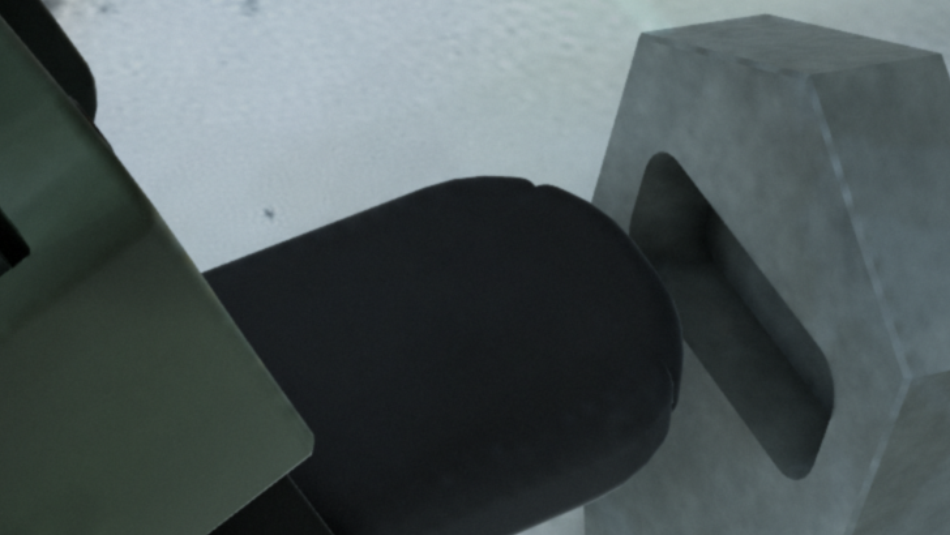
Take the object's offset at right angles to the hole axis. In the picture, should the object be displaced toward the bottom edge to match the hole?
Yes
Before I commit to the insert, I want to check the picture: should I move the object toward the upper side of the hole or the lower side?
Move it toward the lower side in the picture.
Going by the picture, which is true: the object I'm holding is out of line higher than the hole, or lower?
higher
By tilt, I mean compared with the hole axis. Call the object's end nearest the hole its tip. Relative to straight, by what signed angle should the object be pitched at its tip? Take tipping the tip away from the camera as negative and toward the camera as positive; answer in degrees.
-8°
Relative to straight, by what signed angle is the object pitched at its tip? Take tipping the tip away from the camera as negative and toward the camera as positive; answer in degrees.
+8°
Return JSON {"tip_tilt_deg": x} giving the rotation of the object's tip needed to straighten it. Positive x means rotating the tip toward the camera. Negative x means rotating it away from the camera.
{"tip_tilt_deg": -8}
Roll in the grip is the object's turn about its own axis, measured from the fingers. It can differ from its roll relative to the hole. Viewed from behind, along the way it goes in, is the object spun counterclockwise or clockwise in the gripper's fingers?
clockwise
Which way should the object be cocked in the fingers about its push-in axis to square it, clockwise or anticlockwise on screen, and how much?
anticlockwise, 10°
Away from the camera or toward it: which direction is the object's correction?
Away from the camera.
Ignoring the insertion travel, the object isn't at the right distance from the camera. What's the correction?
Move it farther from the camera.
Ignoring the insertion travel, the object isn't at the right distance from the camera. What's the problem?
It's too close to the camera.
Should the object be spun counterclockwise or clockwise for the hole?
Counterclockwise
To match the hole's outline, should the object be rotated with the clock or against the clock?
against
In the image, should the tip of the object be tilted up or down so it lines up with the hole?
down
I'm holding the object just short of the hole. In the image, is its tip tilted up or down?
Up
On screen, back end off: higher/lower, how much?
Lower, 10°
